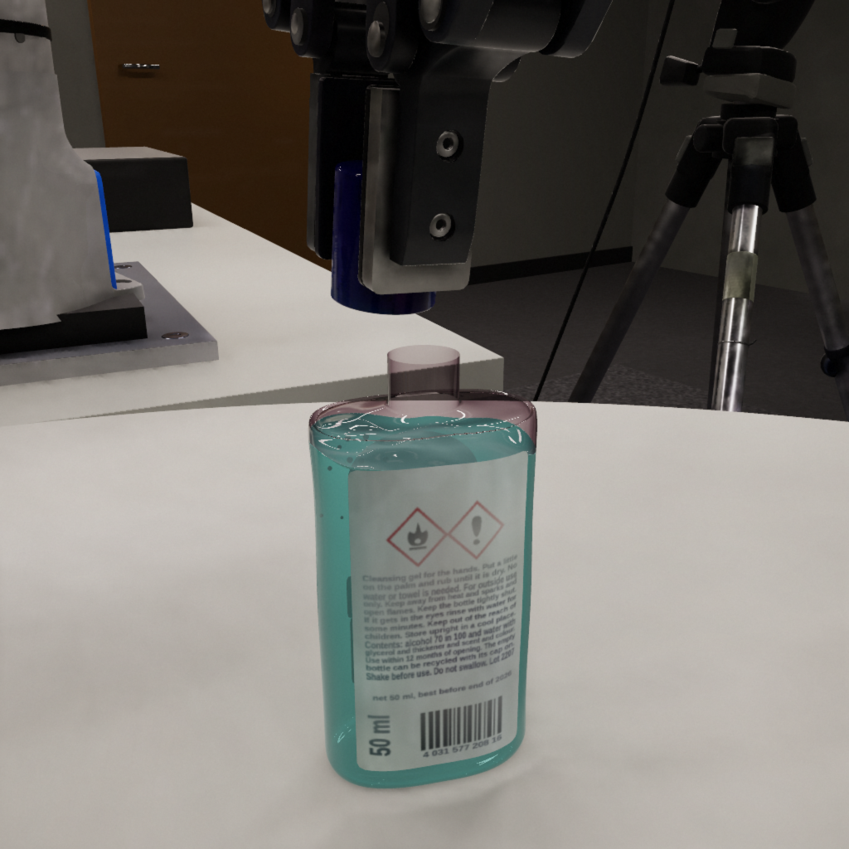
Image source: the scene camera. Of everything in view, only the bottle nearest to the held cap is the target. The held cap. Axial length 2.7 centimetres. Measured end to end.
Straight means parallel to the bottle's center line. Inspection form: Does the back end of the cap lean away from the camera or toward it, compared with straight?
The back end leans 5° toward the camera.
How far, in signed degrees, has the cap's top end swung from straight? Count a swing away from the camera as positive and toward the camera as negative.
-5°
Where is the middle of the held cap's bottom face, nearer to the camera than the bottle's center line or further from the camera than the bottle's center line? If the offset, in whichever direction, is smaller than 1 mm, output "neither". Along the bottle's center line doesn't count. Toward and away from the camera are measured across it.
further
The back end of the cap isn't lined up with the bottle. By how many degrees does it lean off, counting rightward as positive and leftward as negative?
+6°
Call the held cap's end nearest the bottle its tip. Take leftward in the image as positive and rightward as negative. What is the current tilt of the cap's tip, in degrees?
6°
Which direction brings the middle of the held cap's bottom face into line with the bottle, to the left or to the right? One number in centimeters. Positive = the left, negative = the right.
-0.8
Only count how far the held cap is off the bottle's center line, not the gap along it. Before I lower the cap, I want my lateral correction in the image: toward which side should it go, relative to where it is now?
The right.
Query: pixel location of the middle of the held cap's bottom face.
[382, 299]
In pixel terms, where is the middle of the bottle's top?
[424, 402]
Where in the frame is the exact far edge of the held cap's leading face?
[384, 284]
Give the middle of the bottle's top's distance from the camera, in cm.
18.4 cm
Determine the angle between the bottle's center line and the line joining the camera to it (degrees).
71
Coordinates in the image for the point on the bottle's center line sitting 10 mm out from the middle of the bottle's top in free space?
[424, 356]
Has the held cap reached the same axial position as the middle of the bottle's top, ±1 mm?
no
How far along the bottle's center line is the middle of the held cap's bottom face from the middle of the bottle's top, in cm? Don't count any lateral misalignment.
2.0 cm
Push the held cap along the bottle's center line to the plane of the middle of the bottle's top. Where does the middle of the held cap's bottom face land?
[385, 390]
